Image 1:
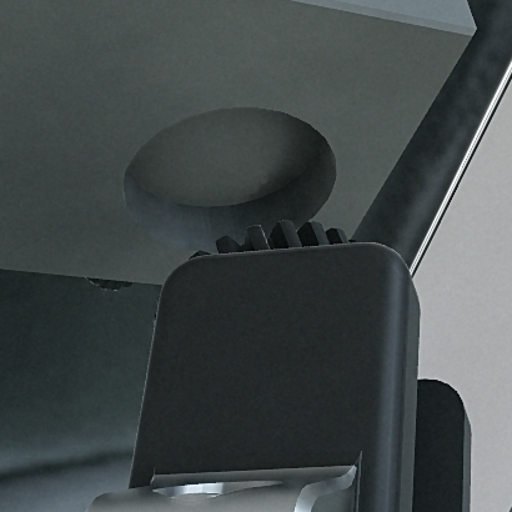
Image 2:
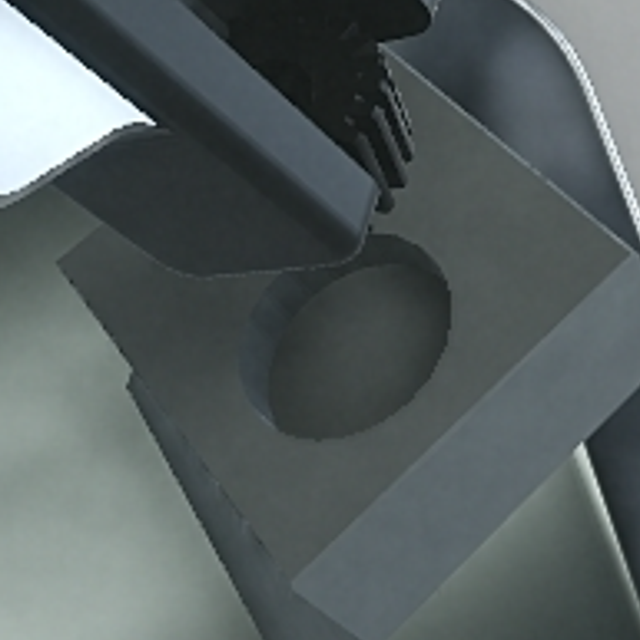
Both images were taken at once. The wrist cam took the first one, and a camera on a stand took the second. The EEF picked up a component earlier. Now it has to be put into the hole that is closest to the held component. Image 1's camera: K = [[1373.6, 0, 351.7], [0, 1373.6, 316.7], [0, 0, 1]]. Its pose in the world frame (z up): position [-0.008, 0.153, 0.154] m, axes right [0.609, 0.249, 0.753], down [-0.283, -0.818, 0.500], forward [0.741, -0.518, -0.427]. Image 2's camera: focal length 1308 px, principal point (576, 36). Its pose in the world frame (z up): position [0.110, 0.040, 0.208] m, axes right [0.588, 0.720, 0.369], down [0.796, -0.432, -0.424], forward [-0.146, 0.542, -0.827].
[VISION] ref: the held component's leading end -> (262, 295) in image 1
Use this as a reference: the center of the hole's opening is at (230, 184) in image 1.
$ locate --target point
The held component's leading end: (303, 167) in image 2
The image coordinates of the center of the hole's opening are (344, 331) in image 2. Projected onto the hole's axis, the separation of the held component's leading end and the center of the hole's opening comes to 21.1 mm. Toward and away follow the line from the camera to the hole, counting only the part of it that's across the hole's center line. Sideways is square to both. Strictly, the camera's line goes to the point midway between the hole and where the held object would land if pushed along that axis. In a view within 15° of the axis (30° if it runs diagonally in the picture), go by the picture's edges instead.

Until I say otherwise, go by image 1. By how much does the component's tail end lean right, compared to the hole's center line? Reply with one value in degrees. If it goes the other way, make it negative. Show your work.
Leading end at (262, 295)
10 mm back along its center line: (291, 375)
If it were straight, that would be at (278, 380)
The difference has a component of 14.0 px right
At about 10.75 px/mm, that's 14.0 / 10.75 = 1.3 mm
Its tail end leans asin(1.3 / 10) = 7° that way, so its leading end points left
Answer: +7
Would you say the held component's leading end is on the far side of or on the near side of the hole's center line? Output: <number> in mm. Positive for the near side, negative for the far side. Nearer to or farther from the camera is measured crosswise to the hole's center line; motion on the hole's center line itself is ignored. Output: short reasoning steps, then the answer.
Image 1: leading end at (262, 295), hole at (230, 184)
Image 2: leading end at (303, 167), hole at (344, 331)
Let g be the gap along the axis, d the offset away from image 1's camera, and s the offset to the right in image 1
s ≈ 1.1 mm
In image 1 it looks 11.1 mm out along the axis: 0.75 g + 0.66 d = 11.1
In image 2 it looks 6.9 mm across the axis (right is positive): -0.89 d + 0.46 s = 6.9
Solving: g = 21.1 mm, d = -7.2 mm
Answer: +7.2
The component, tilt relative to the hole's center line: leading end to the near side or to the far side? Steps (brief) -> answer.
Leading end at (262, 295)
10 mm back along its center line: (291, 375)
If it were straight, that would be at (278, 380)
The difference has a component of 1.8 px to the near side
At about 5.81 px/mm, that's 1.8 / 5.81 = 0.3 mm
Its tail end leans asin(0.3 / 10) = 2° that way, so its leading end points to the far side
Answer: Far side
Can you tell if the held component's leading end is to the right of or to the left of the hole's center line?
Right
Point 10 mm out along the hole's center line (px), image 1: (243, 254)
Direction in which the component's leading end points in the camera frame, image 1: [-0.31, -0.75, 0.58]
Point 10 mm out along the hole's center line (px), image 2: (305, 285)
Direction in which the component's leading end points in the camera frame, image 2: [0.12, 0.62, 0.77]
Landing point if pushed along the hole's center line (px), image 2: (383, 273)
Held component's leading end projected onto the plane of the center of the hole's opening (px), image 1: (233, 138)
